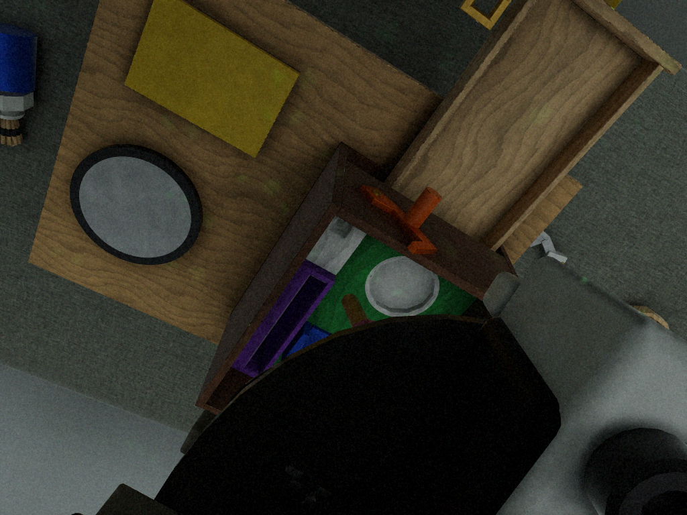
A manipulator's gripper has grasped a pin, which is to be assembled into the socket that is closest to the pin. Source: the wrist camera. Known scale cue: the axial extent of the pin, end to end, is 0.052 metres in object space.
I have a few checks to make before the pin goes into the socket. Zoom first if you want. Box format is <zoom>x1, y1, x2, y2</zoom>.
<zoom>270, 180, 440, 350</zoom>
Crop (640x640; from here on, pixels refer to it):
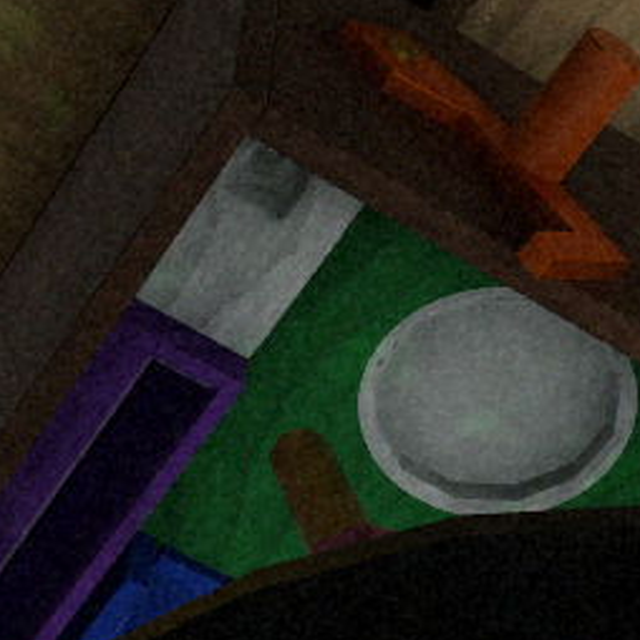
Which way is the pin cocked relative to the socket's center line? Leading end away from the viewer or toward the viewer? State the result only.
Away
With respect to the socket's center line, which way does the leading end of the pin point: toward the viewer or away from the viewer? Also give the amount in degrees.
Away, 12°
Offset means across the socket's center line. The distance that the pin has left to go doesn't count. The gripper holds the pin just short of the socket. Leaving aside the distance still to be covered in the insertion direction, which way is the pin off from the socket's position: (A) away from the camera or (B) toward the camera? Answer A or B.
A
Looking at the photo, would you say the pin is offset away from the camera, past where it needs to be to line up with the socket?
Yes
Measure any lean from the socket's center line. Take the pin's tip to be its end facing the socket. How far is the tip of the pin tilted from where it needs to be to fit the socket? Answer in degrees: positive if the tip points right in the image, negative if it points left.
-12°
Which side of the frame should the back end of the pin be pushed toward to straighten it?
Left
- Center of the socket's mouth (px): (267, 182)
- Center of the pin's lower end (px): (294, 444)
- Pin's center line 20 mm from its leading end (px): (336, 533)
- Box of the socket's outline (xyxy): [222, 141, 312, 222]
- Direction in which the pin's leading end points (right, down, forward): [-0.19, -0.34, 0.92]
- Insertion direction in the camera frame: [0.04, -0.51, 0.86]
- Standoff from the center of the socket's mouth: 52.7 mm
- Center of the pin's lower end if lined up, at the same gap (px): (243, 420)
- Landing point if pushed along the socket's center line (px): (308, 202)
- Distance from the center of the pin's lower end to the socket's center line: 5.9 mm
